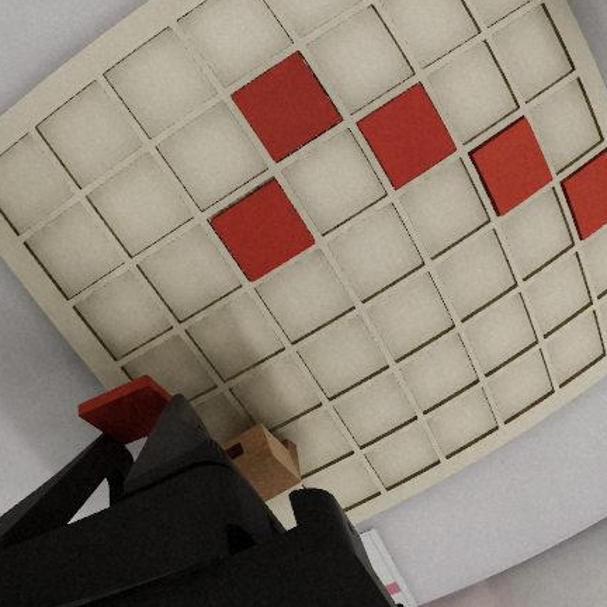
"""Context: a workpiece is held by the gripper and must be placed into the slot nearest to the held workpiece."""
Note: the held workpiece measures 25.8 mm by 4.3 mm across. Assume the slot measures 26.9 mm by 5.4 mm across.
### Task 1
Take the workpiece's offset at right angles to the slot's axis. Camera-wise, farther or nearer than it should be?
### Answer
Farther
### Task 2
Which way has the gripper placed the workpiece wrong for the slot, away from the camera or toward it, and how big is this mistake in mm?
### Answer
Away from the camera, 5.3 mm.
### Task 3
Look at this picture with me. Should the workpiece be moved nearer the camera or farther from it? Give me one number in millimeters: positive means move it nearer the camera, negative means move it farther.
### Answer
+5.3 mm
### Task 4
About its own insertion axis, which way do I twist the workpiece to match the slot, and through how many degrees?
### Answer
Counterclockwise, through 7 degrees.
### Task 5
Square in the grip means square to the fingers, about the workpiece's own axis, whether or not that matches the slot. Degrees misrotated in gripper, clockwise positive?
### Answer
+6°
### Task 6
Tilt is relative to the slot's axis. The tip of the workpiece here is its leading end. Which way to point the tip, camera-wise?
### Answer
Toward the camera.
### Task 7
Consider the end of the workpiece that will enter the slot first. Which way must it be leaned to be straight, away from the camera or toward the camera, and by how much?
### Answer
Toward the camera, 9°
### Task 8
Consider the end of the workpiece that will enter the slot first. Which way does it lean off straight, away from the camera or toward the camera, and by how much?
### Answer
Away from the camera, 9°
